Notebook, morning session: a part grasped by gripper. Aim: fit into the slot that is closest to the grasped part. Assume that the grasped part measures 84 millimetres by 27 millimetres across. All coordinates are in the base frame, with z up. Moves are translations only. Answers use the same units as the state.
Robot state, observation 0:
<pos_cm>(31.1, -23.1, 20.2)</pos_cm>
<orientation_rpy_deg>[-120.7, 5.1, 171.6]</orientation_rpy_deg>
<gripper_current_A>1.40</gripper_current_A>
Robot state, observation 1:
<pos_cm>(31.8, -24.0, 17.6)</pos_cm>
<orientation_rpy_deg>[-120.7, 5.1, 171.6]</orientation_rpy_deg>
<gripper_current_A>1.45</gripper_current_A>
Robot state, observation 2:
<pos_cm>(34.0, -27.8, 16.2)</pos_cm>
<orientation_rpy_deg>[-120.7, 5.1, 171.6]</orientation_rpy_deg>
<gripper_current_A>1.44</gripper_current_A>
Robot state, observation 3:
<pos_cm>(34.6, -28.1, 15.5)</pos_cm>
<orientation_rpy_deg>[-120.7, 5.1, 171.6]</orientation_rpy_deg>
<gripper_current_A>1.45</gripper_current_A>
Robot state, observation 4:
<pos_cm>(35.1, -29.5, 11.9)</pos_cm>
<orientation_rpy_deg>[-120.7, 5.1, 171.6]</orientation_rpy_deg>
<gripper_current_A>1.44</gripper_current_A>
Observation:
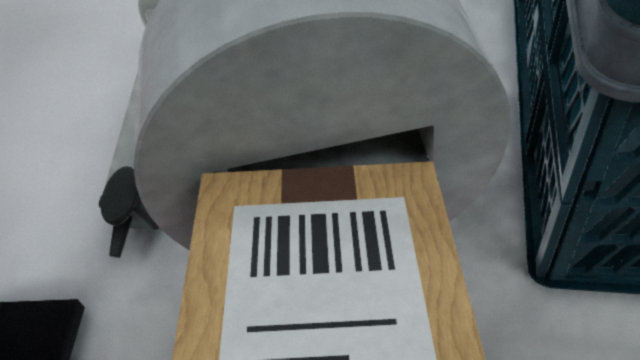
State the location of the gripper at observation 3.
(34.6, -28.1, 15.5)
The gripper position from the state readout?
(35.1, -29.5, 11.9)
